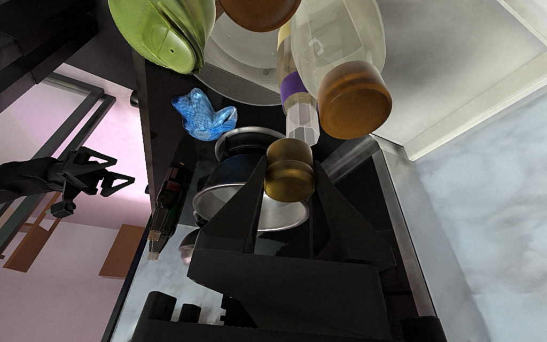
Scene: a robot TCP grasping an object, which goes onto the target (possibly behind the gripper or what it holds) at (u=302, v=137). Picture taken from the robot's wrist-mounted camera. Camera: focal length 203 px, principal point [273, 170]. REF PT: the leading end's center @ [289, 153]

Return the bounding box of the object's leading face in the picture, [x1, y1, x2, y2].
[266, 137, 311, 167]

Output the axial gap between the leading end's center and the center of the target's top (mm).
22

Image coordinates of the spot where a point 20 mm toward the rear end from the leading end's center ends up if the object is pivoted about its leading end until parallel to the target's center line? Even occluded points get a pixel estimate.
[289, 176]

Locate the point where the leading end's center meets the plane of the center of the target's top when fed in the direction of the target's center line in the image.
[288, 132]

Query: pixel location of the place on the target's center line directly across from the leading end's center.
[303, 158]

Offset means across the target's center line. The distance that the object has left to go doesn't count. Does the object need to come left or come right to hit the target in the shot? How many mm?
Right, 11 mm

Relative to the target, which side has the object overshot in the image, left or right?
Left

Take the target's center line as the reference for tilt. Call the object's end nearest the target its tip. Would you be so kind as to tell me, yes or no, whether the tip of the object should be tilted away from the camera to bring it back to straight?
No

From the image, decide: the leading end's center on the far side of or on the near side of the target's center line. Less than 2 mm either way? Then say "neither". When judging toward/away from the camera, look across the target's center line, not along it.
Near side

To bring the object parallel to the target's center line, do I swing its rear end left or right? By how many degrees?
0°
